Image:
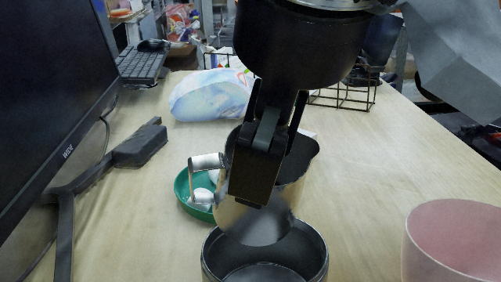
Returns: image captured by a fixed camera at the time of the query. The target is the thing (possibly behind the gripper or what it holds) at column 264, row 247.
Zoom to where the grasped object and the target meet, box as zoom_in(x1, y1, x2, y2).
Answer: zoom_in(130, 22, 390, 282)
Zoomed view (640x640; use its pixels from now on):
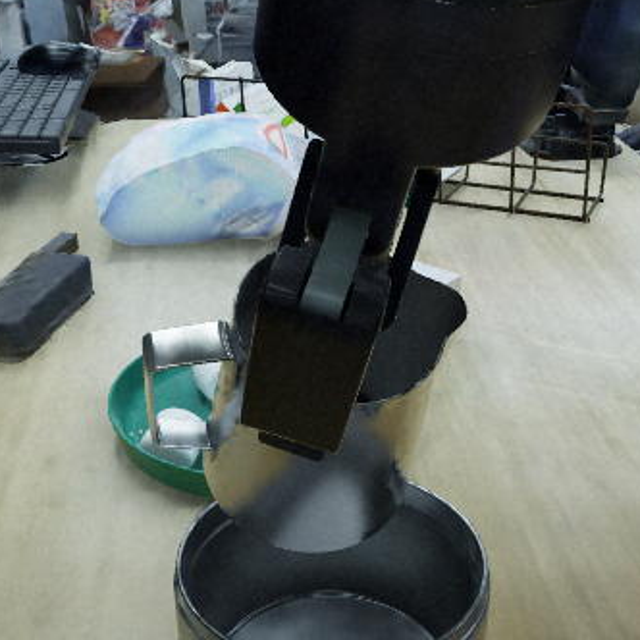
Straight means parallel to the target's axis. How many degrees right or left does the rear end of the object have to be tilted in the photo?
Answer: 8° left.
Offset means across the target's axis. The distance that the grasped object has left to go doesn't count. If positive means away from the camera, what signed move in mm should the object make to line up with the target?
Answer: -29.9 mm
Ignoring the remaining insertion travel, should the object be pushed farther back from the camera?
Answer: No.
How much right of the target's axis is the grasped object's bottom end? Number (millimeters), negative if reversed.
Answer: -8.8
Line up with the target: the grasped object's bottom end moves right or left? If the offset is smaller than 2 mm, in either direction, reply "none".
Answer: right
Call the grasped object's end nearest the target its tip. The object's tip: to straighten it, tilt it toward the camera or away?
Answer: Toward, by 25°.
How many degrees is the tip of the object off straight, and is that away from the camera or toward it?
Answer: 25°, away from the camera
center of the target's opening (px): (331, 554)
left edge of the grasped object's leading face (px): (202, 450)
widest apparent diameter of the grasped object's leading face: 208 px
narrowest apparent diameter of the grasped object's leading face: 177 px
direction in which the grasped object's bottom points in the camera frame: [-0.12, 0.65, 0.75]
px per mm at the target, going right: 2.7
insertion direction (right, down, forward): [0.02, 0.91, 0.41]
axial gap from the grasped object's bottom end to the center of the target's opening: 22.1 mm
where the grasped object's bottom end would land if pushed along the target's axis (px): (307, 505)
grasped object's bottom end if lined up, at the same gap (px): (330, 504)
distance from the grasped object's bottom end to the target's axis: 31.2 mm
